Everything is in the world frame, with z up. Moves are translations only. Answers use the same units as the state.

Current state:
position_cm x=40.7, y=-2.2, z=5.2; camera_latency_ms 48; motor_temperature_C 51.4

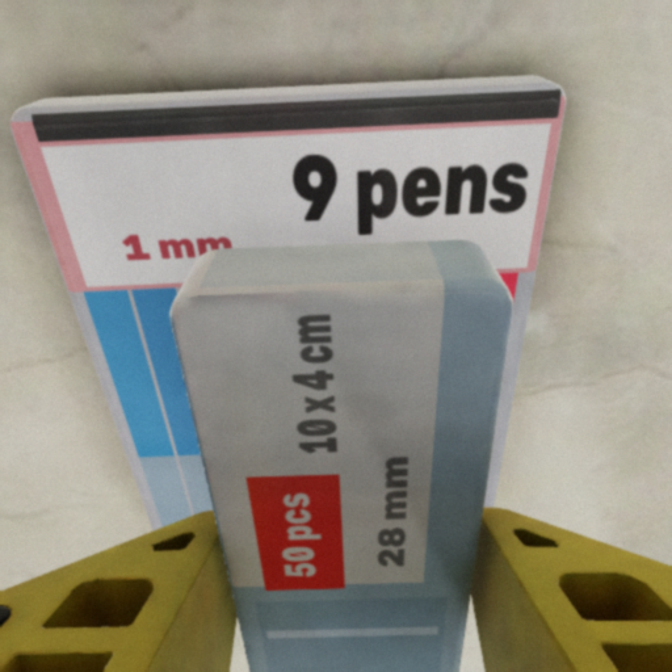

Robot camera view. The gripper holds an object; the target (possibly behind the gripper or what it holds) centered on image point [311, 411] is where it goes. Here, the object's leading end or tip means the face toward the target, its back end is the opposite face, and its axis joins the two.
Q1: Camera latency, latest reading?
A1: 48 ms
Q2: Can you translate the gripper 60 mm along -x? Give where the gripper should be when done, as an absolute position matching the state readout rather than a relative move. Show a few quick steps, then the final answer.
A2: Now at x=40.7, y=-2.2, z=5.2
Move by x=-6.0, y=0.0, z=0.0
x: 40.7 - 6.0 = 34.7
y: -2.2 + 0.0 = -2.2
z: 5.2 + 0.0 = 5.2
Answer: x=34.7, y=-2.2, z=5.2
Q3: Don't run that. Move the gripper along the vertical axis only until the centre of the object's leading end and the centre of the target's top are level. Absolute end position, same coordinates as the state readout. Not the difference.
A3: x=40.7, y=-2.2, z=1.6
